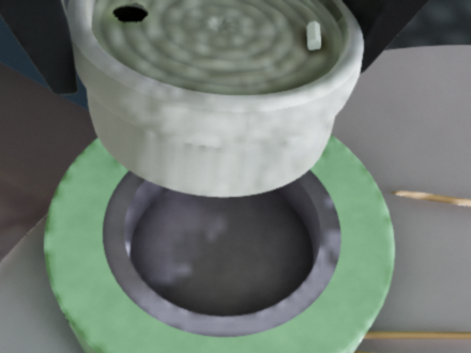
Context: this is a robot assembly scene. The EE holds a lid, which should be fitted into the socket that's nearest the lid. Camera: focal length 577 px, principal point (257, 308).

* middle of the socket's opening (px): (223, 227)
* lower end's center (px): (212, 113)
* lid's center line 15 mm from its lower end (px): (218, 42)
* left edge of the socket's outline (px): (124, 223)
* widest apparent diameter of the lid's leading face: 238 px
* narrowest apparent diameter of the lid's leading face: 149 px
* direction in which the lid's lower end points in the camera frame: [-0.12, 0.57, 0.81]
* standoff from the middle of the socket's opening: 41.8 mm
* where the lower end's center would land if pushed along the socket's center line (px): (211, 228)
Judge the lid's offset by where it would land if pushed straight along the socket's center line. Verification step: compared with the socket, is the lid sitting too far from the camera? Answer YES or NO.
NO
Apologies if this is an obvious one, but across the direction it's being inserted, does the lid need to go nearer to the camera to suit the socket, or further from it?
further
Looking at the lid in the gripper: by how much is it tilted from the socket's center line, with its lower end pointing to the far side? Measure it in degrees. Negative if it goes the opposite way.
-10
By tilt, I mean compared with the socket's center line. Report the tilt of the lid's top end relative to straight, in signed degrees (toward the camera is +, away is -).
-10°
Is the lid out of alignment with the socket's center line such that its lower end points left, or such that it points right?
left
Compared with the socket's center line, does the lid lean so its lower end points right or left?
left
